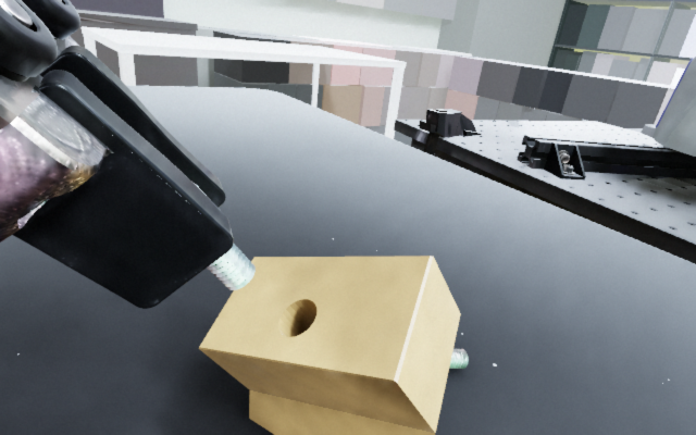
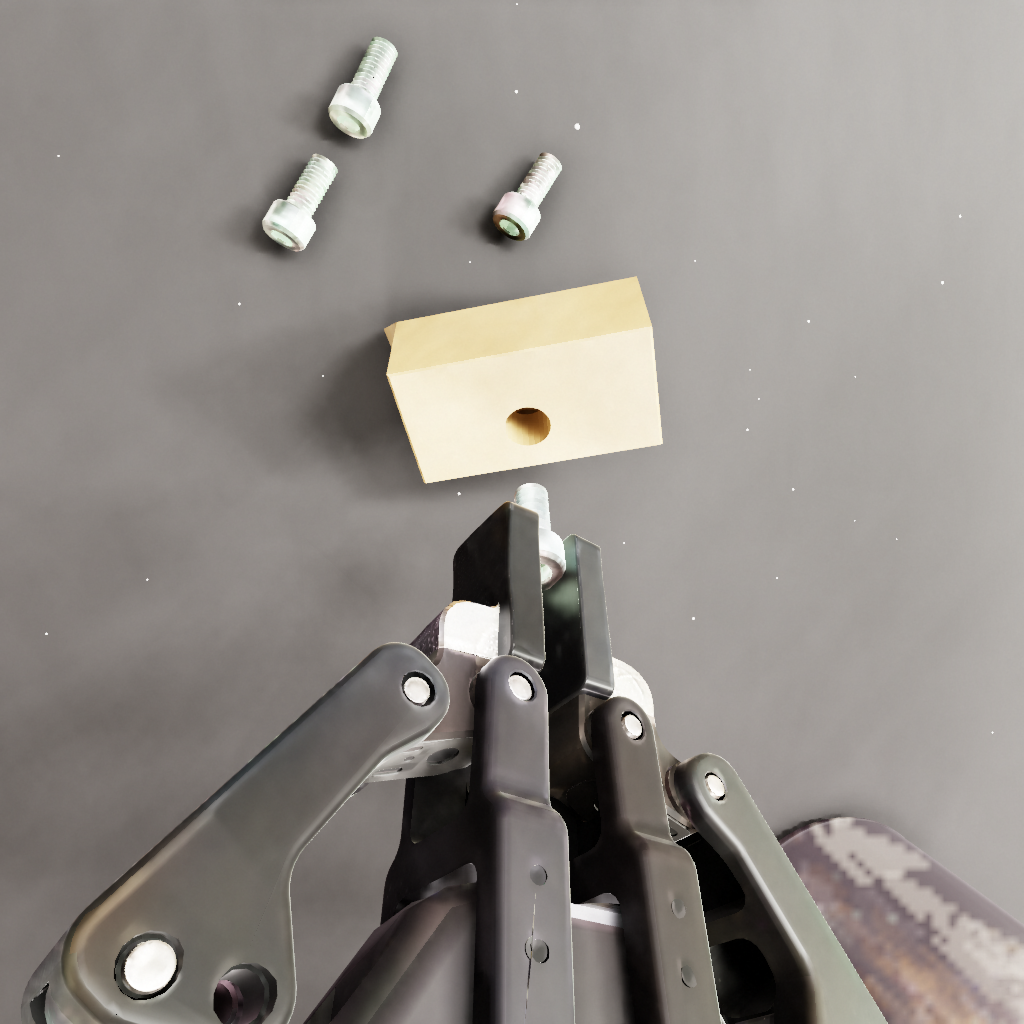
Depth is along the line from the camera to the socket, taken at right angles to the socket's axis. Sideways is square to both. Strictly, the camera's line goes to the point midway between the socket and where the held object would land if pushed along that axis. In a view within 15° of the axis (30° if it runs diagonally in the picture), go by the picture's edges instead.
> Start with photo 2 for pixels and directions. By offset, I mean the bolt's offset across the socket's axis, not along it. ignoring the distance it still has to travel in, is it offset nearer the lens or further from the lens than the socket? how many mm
further from the lens, 3.5 mm

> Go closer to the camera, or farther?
Closer.

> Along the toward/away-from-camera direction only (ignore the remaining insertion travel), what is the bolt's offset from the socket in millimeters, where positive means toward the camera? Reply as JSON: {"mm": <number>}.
{"mm": -3.5}
